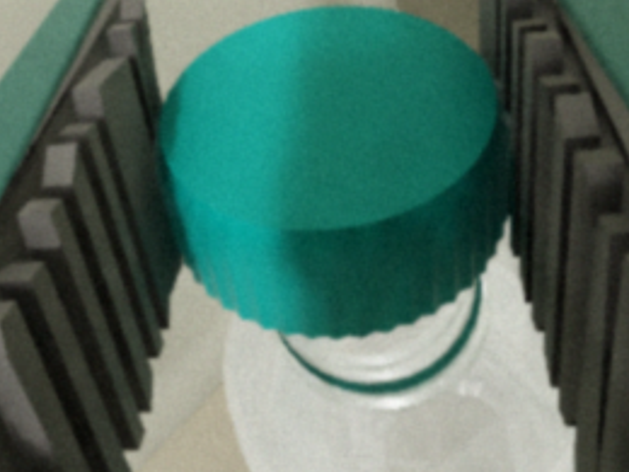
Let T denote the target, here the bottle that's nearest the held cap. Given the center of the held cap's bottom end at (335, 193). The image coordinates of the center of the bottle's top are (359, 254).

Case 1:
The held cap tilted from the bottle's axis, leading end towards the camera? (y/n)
Yes

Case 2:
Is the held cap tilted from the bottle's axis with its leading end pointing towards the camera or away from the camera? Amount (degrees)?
18° towards

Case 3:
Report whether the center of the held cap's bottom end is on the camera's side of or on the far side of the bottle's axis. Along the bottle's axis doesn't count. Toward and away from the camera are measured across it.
Camera's side

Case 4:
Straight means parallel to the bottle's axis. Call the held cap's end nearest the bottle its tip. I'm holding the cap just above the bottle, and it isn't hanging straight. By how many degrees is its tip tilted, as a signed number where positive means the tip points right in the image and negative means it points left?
-11°

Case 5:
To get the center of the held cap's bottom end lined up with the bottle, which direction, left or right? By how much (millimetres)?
0.4 mm left
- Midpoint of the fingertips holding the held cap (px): (320, 63)
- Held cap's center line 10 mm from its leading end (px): (324, 116)
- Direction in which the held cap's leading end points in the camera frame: [0.16, 0.78, 0.61]
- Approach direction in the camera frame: [0.25, 0.50, 0.83]
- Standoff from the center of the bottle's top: 27.9 mm
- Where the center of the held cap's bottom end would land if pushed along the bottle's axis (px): (371, 274)
